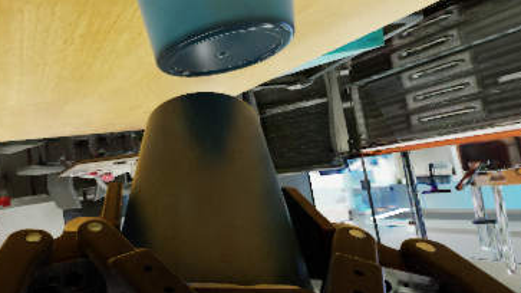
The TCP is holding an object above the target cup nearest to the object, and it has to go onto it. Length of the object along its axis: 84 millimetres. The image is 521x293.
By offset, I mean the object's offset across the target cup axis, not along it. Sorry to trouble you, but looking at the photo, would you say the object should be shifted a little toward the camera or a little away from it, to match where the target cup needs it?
toward
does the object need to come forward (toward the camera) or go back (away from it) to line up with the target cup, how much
forward, 33.6 mm
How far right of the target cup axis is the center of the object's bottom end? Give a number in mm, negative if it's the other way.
-15.0
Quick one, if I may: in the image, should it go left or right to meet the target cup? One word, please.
right
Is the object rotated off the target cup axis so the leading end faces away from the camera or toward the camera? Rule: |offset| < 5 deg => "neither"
away
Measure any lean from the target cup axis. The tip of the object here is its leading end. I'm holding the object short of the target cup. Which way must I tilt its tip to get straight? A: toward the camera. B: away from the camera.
A
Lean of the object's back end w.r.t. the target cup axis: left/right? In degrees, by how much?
left, 5.0 deg
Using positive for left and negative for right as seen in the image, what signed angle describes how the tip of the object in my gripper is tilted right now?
-5.0°
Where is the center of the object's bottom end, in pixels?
(200, 125)
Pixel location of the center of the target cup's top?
(223, 56)
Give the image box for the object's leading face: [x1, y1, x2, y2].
[146, 89, 257, 152]
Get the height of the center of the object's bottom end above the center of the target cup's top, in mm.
21.4 mm
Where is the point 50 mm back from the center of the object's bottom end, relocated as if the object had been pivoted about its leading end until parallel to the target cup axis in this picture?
(217, 224)
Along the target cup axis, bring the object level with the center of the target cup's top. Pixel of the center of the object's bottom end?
(194, 84)
